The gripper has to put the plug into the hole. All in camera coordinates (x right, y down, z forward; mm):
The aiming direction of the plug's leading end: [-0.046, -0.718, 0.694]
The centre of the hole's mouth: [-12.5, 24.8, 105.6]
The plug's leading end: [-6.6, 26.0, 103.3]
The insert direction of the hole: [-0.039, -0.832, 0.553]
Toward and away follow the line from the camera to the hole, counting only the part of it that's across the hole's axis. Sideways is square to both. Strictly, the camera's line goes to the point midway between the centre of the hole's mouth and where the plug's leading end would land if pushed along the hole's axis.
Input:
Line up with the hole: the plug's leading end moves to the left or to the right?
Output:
left

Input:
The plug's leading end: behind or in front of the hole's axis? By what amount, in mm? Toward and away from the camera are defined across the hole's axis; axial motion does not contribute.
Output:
in front, 2 mm

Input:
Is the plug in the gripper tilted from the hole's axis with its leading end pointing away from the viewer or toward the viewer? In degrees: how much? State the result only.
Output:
away, 10°
